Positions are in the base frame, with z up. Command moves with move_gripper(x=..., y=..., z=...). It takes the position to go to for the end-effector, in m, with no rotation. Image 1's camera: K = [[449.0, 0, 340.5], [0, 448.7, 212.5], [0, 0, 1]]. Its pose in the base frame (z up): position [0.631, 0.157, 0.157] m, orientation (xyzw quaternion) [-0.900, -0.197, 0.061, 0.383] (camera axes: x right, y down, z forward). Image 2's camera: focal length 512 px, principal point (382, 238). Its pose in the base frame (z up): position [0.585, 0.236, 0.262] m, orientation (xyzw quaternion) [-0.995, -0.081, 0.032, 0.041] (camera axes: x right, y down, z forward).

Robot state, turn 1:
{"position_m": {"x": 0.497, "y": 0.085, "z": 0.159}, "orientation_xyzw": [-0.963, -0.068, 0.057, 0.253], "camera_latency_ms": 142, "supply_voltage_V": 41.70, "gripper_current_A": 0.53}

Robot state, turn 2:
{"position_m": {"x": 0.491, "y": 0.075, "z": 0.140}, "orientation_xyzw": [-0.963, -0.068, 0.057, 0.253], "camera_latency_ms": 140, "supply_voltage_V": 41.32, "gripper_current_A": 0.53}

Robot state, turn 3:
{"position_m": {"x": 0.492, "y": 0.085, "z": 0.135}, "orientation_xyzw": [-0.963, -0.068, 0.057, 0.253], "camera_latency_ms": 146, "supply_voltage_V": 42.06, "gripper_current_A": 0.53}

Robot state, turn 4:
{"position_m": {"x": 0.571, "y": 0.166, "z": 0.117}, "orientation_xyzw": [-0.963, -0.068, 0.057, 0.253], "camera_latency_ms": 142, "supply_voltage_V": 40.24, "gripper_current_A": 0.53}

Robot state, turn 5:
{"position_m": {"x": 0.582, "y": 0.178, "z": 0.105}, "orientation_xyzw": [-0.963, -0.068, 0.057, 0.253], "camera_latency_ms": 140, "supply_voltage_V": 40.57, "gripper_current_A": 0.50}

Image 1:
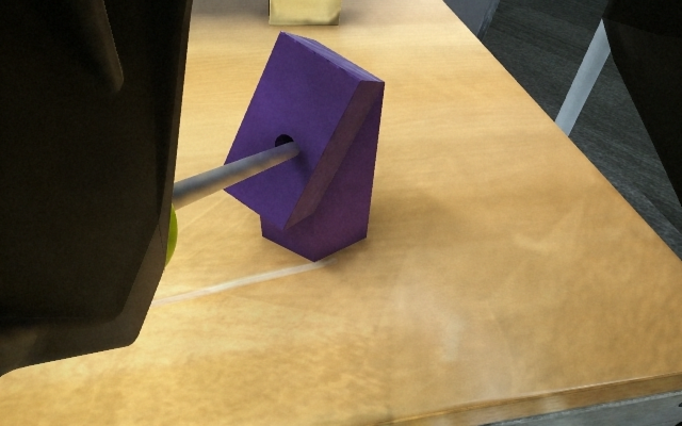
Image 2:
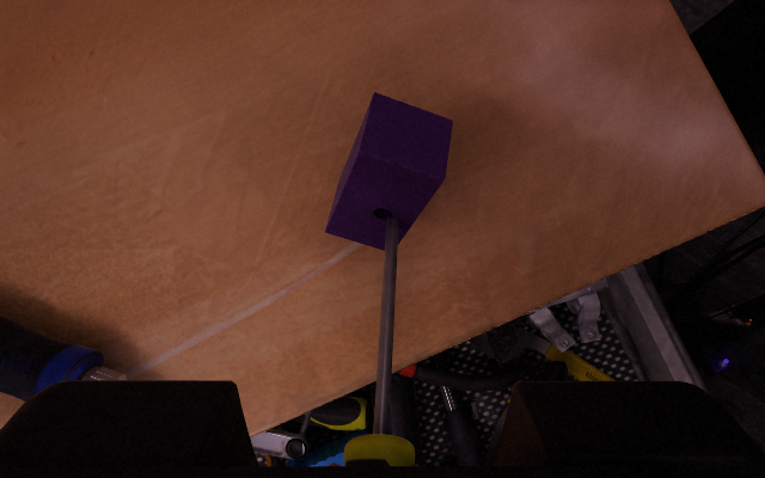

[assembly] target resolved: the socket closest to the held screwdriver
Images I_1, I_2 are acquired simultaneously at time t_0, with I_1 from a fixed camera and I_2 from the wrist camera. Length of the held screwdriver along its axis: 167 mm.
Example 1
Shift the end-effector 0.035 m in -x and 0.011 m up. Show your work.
Now at {"x": 0.582, "y": 0.178, "z": 0.105}
Move by {"x": -0.035, "y": 0.000, "z": 0.011}
x: 0.582 - 0.035 = 0.547
y: 0.178 + 0.000 = 0.178
z: 0.105 + 0.011 = 0.116
Final answer: move_gripper(x=0.547, y=0.178, z=0.116)
